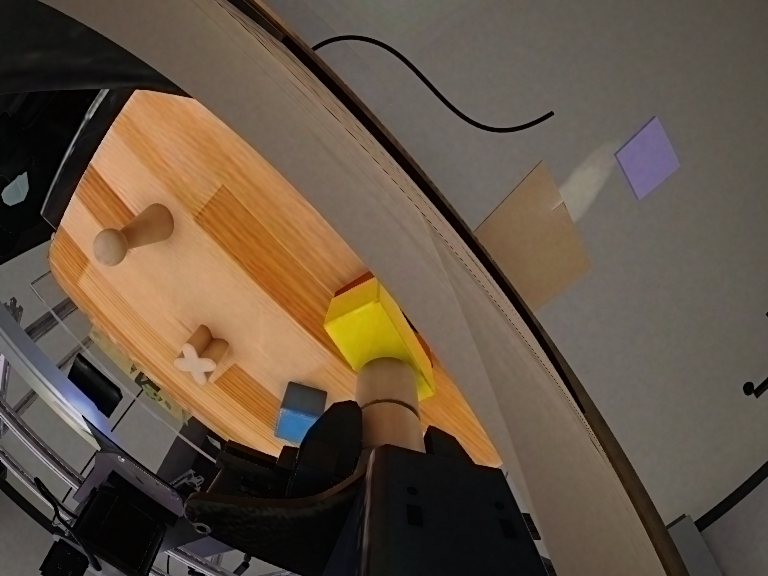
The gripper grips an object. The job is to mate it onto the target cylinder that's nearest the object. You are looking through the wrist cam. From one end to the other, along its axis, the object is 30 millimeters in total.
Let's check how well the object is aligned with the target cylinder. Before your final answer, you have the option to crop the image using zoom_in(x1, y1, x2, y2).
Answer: zoom_in(320, 370, 440, 490)
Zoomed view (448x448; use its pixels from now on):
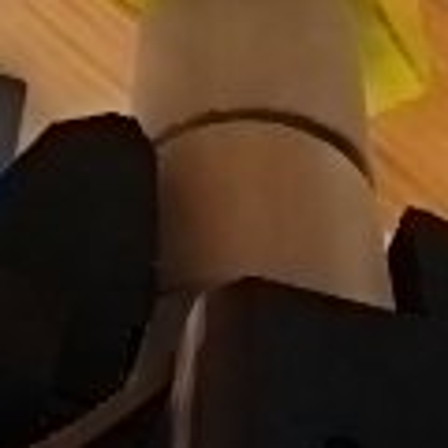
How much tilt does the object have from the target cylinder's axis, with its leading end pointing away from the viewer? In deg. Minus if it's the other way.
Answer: 15
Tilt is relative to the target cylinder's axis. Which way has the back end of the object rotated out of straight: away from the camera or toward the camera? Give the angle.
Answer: Toward the camera, 15°
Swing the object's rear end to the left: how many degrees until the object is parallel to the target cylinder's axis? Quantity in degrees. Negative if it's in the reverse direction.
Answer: -1
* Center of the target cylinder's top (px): (248, 201)
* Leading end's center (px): (247, 235)
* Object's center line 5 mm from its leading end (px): (246, 259)
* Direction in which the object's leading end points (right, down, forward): [0.01, -0.16, 0.99]
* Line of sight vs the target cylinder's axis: 45°
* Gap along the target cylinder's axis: 5.2 mm
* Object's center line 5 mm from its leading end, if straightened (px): (247, 268)
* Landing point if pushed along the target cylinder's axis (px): (247, 201)
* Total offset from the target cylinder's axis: 0.2 mm
